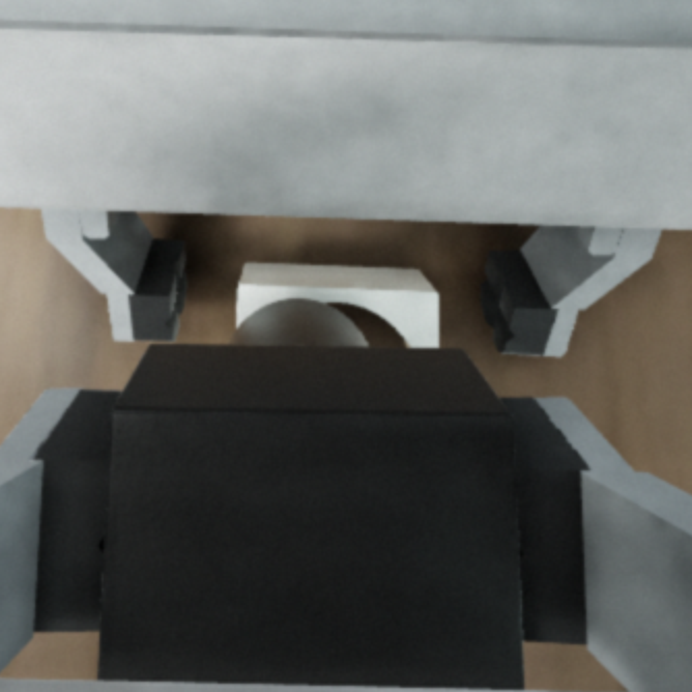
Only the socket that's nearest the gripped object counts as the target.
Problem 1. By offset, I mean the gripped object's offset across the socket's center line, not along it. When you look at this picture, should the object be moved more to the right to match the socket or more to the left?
right

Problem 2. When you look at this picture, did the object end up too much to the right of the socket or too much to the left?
left

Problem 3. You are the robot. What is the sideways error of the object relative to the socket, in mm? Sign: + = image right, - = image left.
-8 mm

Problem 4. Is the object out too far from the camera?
No

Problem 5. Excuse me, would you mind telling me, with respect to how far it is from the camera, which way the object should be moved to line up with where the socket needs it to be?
Farther from the camera
